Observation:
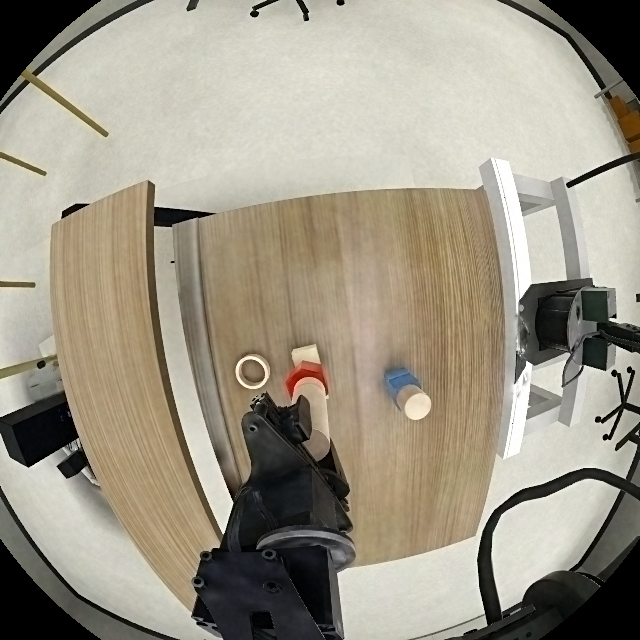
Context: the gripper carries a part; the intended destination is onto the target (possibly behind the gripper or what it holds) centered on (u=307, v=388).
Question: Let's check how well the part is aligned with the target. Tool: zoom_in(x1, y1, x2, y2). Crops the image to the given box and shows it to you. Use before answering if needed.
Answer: zoom_in(250, 360, 370, 480)
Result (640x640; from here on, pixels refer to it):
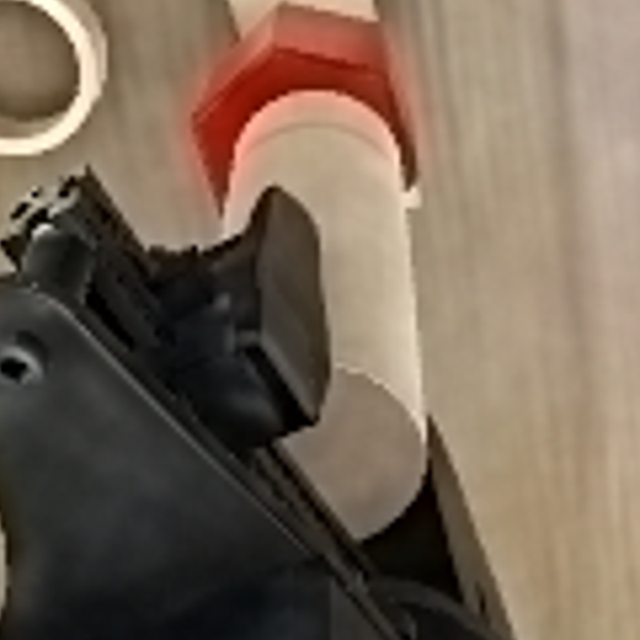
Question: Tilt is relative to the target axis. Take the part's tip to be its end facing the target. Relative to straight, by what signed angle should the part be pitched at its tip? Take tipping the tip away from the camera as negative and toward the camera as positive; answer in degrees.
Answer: -4°
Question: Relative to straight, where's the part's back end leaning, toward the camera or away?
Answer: It's leaning away from the camera.
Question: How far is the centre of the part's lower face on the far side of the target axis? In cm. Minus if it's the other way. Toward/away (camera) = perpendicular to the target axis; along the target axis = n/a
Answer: -0.04
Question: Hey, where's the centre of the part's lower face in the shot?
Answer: (317, 166)
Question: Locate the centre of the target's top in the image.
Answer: (304, 154)
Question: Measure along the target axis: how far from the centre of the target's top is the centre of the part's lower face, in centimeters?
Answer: Unclear at this size: probably 0.00 to 1.50 cm. A closer look would help.
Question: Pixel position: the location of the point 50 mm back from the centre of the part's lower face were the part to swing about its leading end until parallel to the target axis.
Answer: (311, 280)
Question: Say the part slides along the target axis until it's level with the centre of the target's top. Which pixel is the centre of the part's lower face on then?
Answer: (318, 153)
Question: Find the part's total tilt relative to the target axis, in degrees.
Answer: 4 degrees
